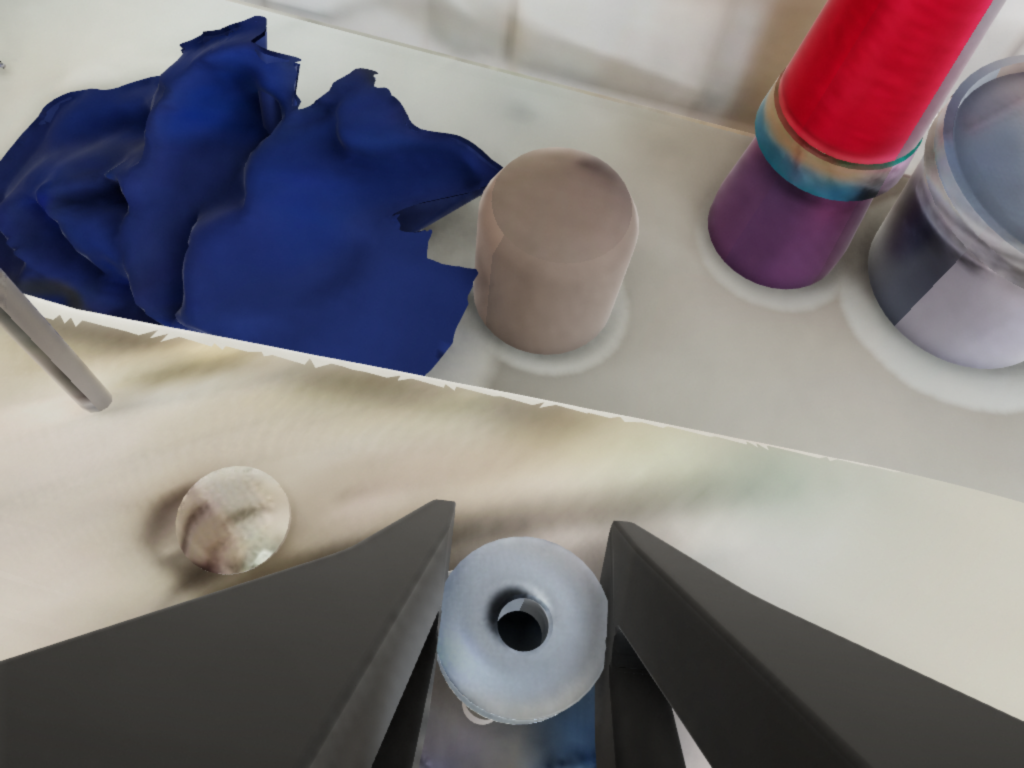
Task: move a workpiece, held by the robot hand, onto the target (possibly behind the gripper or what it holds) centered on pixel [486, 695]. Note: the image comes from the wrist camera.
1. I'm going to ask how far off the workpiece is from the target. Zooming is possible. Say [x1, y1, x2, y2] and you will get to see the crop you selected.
[410, 520, 650, 760]
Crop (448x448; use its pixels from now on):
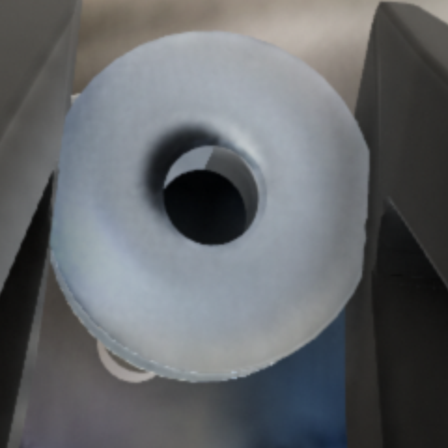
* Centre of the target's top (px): [142, 328]
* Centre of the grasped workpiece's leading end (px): [201, 215]
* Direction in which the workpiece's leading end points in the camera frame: [-0.07, 0.42, 0.90]
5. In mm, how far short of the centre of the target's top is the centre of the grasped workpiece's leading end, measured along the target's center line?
Can't tell exactly from nearly end-on: probably 0 to 12 mm. A look from the side would help.
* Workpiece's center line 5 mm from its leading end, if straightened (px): [207, 204]
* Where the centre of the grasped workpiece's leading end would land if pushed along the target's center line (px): [198, 220]
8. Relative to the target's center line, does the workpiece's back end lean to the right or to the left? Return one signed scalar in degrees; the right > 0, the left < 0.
0
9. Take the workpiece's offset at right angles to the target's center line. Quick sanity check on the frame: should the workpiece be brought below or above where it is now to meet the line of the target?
Below
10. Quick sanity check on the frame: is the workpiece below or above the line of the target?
Above
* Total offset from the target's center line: 8 mm
